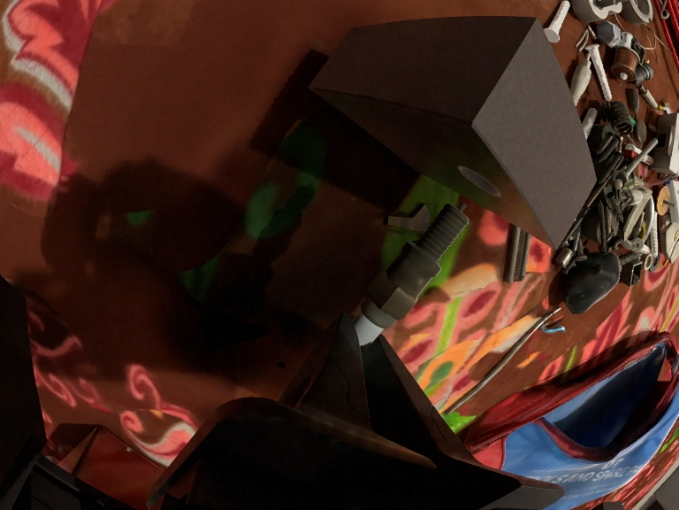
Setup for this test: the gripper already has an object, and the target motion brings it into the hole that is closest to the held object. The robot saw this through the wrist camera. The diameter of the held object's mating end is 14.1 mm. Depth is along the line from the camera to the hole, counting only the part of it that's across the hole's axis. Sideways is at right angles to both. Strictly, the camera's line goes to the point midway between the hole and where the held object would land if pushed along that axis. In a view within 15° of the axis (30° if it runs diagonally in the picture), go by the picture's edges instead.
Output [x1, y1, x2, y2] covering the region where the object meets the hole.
[340, 160, 600, 420]
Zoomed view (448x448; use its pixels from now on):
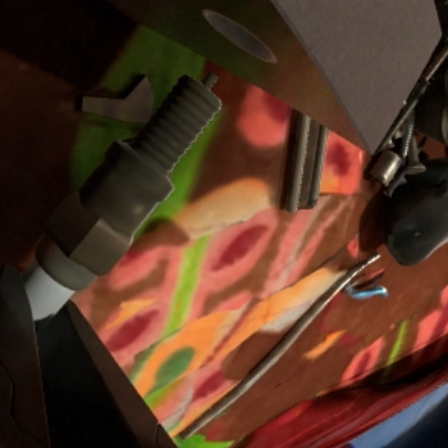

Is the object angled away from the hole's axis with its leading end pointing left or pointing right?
right
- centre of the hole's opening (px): [239, 36]
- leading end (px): [213, 74]
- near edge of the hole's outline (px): [244, 29]
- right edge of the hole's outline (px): [273, 60]
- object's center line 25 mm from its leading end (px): [129, 183]
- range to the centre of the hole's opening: 11.1 cm
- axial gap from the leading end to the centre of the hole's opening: 9.4 mm
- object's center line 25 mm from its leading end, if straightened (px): [135, 188]
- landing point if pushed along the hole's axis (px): [241, 32]
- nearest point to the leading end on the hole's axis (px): [212, 77]
